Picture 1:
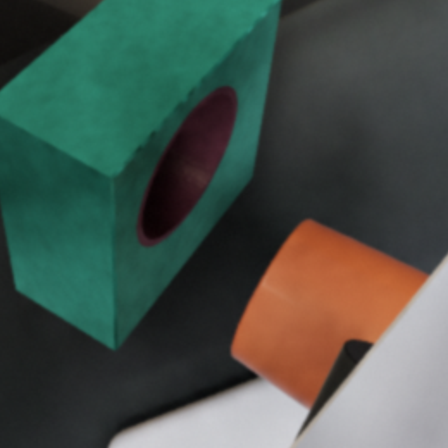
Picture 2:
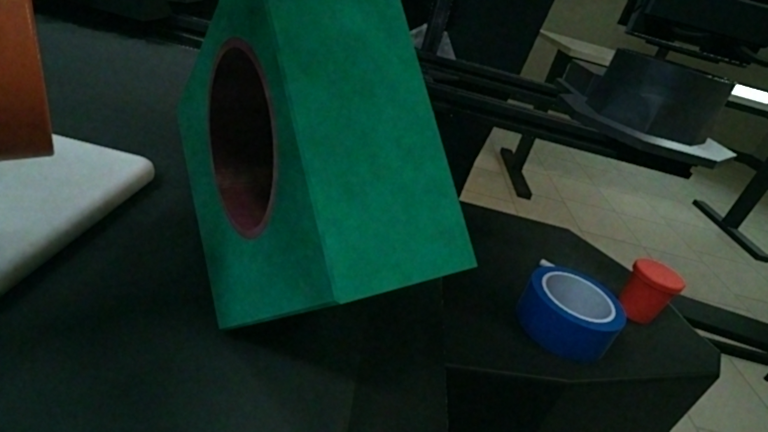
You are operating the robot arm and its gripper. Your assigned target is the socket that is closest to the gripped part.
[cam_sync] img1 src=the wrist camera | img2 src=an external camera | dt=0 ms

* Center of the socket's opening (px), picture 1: (189,167)
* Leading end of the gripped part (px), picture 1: (271,286)
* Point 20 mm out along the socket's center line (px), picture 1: (261,205)
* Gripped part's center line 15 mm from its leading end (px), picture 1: (330,320)
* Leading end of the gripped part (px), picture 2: (41,62)
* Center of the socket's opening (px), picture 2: (237,142)
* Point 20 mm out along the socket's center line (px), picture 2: (134,144)
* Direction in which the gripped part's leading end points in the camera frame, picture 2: [0.81, -0.12, 0.58]
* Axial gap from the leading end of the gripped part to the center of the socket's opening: 32.5 mm
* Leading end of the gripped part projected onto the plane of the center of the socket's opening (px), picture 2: (220,74)
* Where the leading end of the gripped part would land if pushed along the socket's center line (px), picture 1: (149,217)

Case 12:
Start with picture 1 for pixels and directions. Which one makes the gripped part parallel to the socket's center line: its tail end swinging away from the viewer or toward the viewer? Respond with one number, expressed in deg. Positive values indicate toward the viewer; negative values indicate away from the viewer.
1

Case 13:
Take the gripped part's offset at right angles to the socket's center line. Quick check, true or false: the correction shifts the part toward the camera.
False

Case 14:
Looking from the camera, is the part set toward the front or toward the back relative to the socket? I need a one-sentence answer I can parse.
It is set toward the front.
